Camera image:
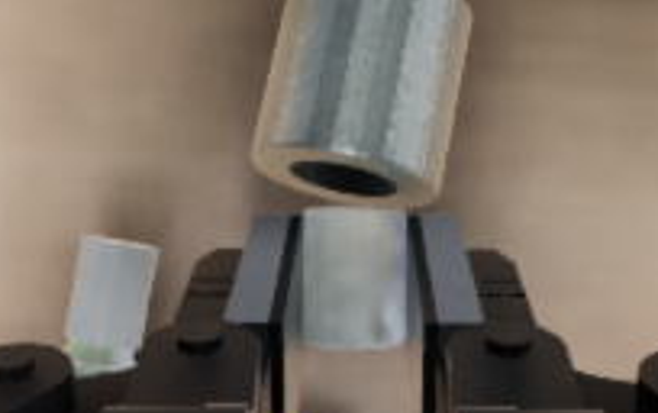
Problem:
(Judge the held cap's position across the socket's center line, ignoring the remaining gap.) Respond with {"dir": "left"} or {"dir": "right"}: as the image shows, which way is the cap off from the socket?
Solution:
{"dir": "right"}
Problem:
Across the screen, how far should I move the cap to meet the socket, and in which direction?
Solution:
2.3 mm to the left
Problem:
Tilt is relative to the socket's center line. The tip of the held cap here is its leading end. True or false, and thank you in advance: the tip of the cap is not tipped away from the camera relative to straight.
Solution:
True
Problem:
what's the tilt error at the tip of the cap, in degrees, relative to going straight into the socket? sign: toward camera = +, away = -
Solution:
+15°
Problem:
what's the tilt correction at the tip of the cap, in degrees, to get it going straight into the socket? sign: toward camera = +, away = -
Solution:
-15°
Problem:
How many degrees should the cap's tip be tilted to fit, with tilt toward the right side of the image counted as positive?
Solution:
11°
